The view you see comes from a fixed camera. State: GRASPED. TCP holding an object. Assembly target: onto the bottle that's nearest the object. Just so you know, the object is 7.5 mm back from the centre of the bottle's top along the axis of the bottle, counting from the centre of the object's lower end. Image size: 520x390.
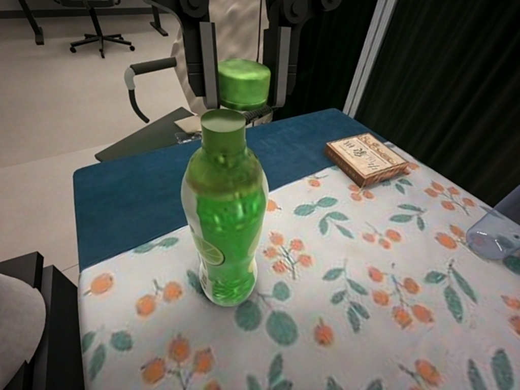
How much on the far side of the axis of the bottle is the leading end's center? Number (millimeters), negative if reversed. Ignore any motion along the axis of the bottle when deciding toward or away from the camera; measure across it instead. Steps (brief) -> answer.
Leading end at [241, 98], bottle at [223, 119]
Gap along the axis ≈ 7.5 mm
Pushed straight on, it lands at [241, 111]
Its miss has a component of 8.9 px farther from the camera
Scale that way ≈ 0.86 px/mm
Offset = 8.9 / 0.86 = 10.3 mm
=> 10.3
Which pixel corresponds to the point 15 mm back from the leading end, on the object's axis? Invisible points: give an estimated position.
[242, 71]
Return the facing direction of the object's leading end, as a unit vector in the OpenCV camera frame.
[-0.11, 0.70, 0.71]
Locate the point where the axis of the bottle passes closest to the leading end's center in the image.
[222, 106]
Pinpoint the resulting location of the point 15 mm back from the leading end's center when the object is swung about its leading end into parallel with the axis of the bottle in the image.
[241, 71]
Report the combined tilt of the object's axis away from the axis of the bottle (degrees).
2 degrees
